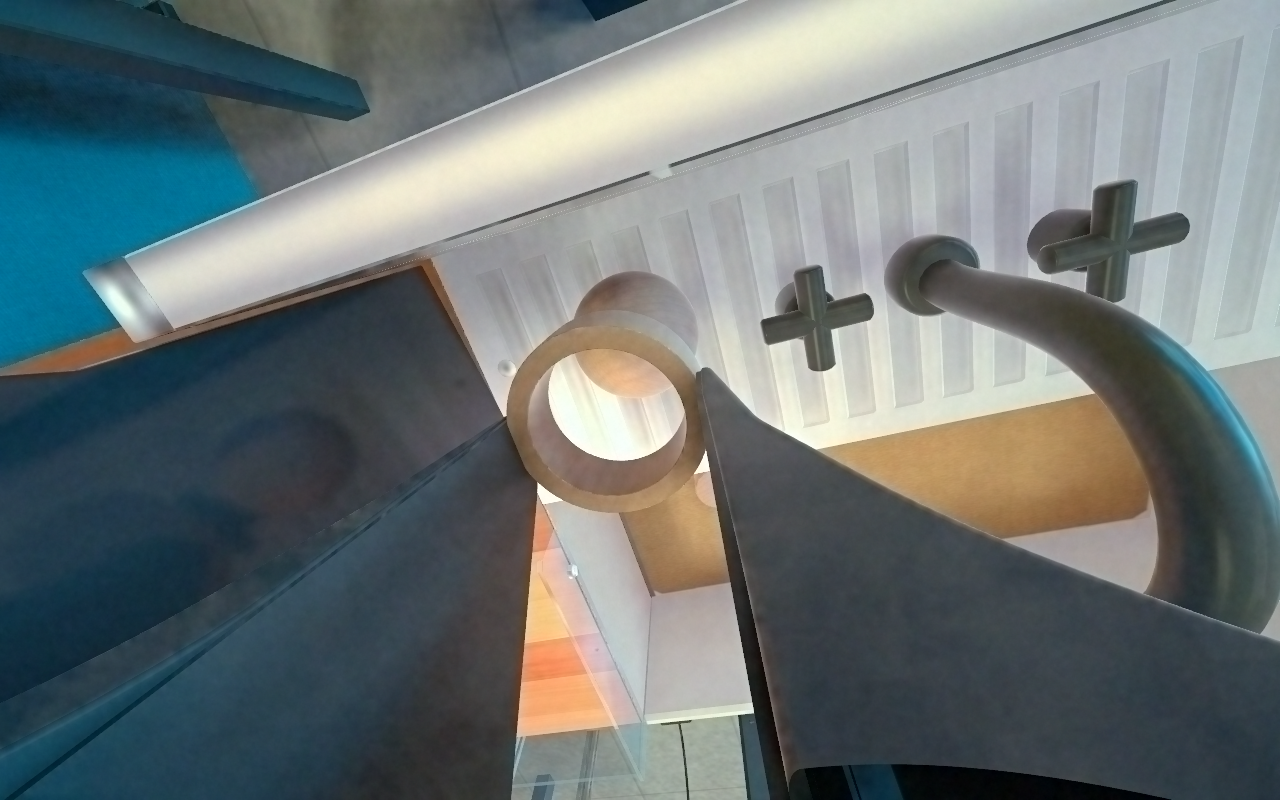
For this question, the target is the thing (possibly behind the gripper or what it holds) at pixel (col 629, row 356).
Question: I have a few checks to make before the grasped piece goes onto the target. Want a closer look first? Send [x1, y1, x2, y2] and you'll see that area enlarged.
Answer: [440, 230, 740, 530]
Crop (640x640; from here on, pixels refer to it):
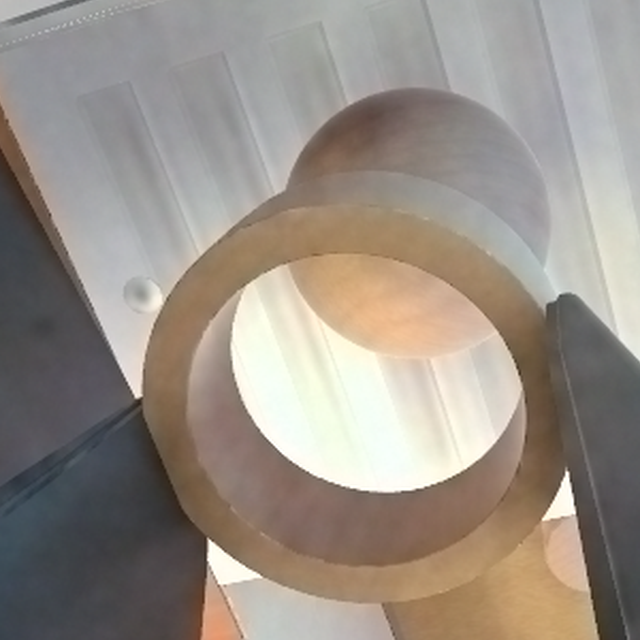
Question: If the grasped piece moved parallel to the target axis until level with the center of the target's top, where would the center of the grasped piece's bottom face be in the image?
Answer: [402, 273]
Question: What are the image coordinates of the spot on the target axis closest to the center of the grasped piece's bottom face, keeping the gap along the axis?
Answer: [378, 355]
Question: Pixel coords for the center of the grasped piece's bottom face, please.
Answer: [376, 360]
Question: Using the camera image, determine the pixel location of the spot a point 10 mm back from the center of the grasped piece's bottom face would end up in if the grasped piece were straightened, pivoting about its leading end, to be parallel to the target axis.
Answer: [364, 402]
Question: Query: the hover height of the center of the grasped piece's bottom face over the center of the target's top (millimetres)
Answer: 28.5
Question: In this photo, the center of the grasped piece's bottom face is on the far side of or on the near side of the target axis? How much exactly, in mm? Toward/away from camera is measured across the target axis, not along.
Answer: 0.6 mm to the far side
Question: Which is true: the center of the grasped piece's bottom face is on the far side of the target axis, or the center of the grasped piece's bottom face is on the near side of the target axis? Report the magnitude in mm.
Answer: 0.6 mm to the far side
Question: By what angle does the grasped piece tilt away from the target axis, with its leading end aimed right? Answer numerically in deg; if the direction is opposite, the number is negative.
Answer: +2
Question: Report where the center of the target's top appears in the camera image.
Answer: [403, 269]
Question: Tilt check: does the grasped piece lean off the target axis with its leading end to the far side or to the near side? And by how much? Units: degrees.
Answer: 3 degrees to the far side
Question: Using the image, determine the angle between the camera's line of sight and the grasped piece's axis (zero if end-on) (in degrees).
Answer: 23
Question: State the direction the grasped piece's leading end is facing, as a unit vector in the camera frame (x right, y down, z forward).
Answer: [0.09, -0.36, 0.93]
